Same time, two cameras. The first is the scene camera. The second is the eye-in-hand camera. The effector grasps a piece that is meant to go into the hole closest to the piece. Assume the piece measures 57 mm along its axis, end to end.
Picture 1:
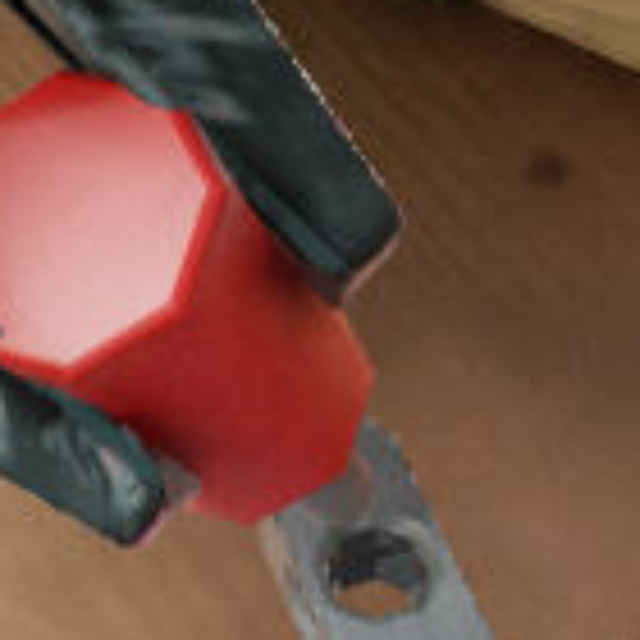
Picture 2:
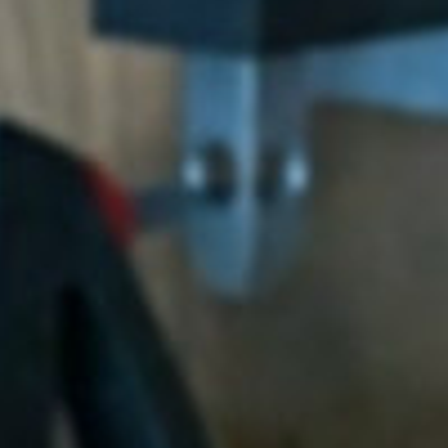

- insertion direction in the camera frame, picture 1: [0.13, 0.50, 0.86]

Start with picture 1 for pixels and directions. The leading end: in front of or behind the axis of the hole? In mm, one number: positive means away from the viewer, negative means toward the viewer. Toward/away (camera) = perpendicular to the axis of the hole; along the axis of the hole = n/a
2.1
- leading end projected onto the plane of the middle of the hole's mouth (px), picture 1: (354,538)
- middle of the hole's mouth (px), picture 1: (377,565)
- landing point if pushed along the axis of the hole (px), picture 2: (218,195)

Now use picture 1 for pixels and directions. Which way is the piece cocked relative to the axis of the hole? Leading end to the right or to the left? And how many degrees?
14 degrees right
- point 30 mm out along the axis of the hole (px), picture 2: (17,216)
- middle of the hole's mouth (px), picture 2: (214,173)

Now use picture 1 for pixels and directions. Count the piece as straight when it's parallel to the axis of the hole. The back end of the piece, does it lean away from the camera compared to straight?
No

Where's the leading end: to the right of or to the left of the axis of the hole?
left

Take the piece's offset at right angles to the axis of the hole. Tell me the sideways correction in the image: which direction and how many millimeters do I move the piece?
Right, 1.7 mm
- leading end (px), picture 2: (191,202)
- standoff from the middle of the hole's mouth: 4.7 mm
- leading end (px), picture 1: (355,507)
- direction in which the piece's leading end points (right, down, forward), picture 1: [0.39, 0.27, 0.88]

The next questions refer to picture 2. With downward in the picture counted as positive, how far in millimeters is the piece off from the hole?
+2.7 mm

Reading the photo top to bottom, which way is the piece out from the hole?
Toward the bottom

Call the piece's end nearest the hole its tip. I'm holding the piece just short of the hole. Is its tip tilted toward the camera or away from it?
Away from the camera.

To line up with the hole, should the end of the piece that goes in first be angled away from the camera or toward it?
toward
